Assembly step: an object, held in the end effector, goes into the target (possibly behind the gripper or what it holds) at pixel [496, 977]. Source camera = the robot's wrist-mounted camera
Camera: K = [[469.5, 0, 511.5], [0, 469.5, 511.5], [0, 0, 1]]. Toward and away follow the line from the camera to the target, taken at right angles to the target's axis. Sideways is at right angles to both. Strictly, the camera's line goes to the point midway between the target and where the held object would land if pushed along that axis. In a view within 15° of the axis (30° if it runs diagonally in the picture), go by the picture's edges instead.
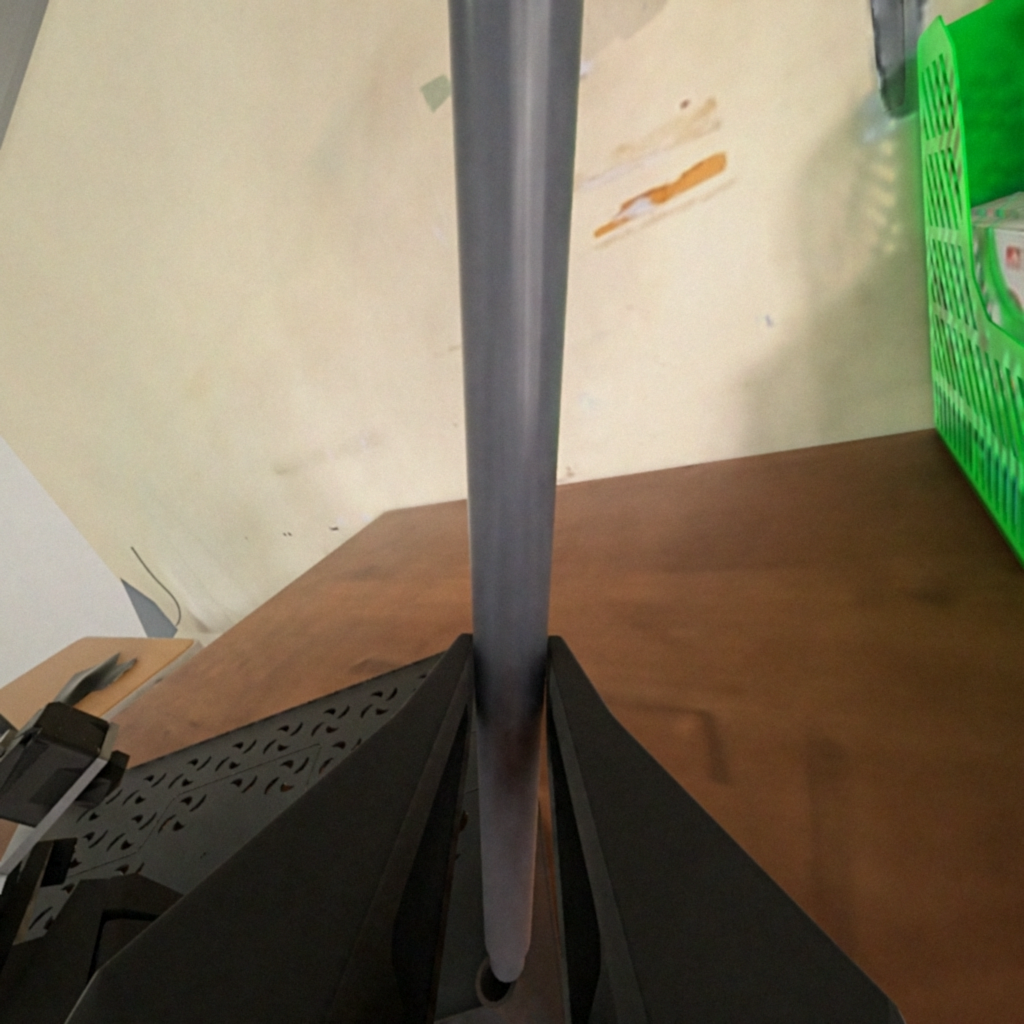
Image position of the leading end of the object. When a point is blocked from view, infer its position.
(507, 959)
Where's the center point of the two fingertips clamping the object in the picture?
(510, 654)
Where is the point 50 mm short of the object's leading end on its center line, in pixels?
(507, 890)
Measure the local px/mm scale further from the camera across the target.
2.8
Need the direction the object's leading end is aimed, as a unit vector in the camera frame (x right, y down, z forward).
[-0.01, 0.89, 0.47]
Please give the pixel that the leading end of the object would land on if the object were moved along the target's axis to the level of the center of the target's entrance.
(512, 966)
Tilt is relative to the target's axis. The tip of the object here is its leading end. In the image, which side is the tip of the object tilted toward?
Left
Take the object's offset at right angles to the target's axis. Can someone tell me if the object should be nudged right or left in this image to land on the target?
It should be nudged left.
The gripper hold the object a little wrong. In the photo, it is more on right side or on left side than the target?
Right side
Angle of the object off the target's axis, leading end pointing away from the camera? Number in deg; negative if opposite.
19
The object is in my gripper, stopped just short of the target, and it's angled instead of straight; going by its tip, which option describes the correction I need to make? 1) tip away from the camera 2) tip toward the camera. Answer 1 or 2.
2
